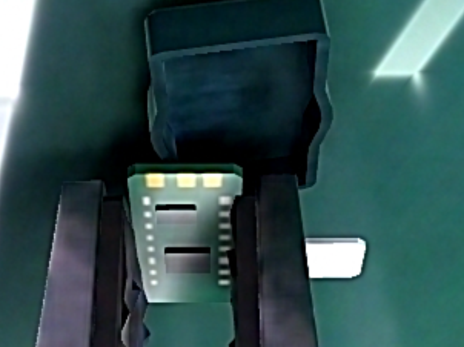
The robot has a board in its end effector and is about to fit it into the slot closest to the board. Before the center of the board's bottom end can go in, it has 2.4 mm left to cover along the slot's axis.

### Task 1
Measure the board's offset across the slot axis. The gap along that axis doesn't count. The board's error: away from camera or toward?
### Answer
Away from the camera.

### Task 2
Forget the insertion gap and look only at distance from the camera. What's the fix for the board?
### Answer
Move it toward the camera.

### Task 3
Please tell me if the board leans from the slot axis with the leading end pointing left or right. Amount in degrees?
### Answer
right, 7°

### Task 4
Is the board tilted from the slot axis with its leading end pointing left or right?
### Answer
right

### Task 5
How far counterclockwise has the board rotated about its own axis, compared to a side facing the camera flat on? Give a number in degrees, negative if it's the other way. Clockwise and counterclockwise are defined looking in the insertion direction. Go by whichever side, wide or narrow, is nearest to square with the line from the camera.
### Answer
1

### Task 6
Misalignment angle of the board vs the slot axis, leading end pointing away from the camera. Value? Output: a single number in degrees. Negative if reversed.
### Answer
7

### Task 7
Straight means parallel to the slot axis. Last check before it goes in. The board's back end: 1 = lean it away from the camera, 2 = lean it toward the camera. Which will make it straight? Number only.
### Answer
1
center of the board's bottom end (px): (187, 233)
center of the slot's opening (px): (241, 128)
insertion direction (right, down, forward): [-0.13, -0.79, 0.59]
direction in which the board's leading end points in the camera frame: [0.00, -0.73, 0.69]
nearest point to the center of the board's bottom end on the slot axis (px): (245, 152)
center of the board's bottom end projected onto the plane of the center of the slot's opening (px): (184, 211)
